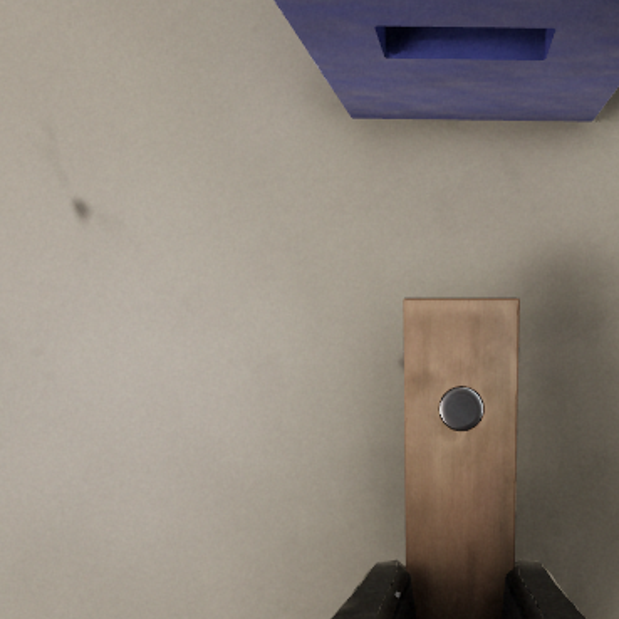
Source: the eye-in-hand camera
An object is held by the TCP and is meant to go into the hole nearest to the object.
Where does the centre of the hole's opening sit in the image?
(465, 44)
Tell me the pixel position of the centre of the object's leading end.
(460, 298)
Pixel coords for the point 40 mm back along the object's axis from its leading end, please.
(461, 543)
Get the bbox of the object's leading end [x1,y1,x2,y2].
[402, 297, 520, 299]
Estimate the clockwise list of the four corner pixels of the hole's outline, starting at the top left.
(373, 25), (556, 28), (545, 60), (385, 58)
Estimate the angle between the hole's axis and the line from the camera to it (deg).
73°
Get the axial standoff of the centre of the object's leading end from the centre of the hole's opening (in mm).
34.3 mm
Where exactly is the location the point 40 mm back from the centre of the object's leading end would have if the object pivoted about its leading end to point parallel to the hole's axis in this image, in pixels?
(457, 539)
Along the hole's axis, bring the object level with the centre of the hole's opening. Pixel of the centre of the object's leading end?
(464, 57)
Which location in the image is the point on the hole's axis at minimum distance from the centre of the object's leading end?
(461, 299)
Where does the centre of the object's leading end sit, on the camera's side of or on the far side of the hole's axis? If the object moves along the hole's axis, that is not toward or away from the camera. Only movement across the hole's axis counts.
Far side
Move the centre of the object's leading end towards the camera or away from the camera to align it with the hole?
Towards
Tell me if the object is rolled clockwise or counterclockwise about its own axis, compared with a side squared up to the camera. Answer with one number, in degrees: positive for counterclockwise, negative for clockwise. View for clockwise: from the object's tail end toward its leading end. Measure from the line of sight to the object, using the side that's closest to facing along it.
-2
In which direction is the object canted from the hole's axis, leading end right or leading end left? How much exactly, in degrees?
Left, 1°
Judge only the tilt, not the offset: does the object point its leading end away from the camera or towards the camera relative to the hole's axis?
Away
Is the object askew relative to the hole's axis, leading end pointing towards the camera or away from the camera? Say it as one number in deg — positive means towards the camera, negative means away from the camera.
-3
